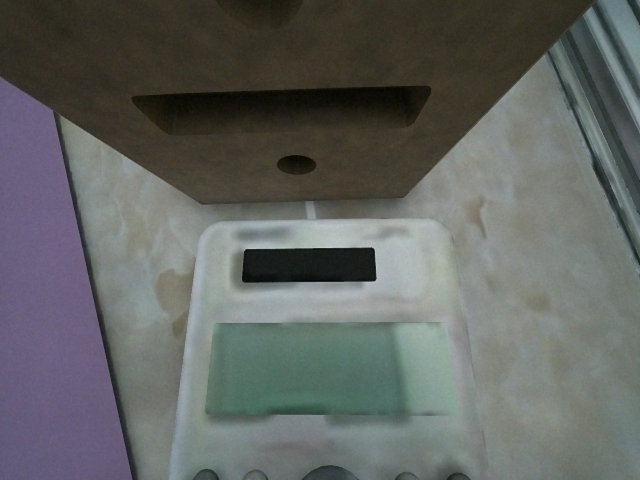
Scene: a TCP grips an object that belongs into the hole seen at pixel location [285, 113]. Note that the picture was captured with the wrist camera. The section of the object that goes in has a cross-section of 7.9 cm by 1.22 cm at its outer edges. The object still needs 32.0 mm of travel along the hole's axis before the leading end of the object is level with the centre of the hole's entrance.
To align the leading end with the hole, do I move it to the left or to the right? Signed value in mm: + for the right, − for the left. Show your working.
Leading end at (323, 223), hole at (285, 113)
Gap along the axis ≈ 32.0 mm
Pushed straight in, it lands at (320, 136)
Its miss has a component of 35.0 px to the right
Scale that way ≈ 3.01 px/mm
Offset = 35.0 / 3.01 = 11.6 mm
Answer: -11.6

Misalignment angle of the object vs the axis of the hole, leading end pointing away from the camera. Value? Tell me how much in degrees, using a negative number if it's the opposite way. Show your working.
If it were straight, the object would be seen about 75° from end-on
It's seen about 72° from end-on
Its rear end leans 75 - 72 = 3° nearer to the camera, so its leading end points further from the camera
Answer: 3

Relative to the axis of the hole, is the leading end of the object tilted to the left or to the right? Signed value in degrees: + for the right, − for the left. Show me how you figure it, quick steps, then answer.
Leading end at (323, 223)
50 mm back along its center line: (325, 392)
If it were straight, that would be at (329, 387)
The difference has a component of 4.8 px to the left
At about 3.47 px/mm, that's 4.8 / 3.47 = 1.4 mm
Its rear end leans asin(1.4 / 50) = 2° that way, so its leading end points to the right
Answer: 2

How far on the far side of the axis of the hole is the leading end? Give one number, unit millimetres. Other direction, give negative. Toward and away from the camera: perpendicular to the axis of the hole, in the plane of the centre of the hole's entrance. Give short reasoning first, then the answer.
Leading end at (323, 223), hole at (285, 113)
Gap along the axis ≈ 32.0 mm
Pushed straight in, it lands at (320, 136)
Its miss has a component of 22.6 px further from the camera
Scale that way ≈ 2.01 px/mm
Offset = 22.6 / 2.01 = 11.2 mm
Answer: 11.2
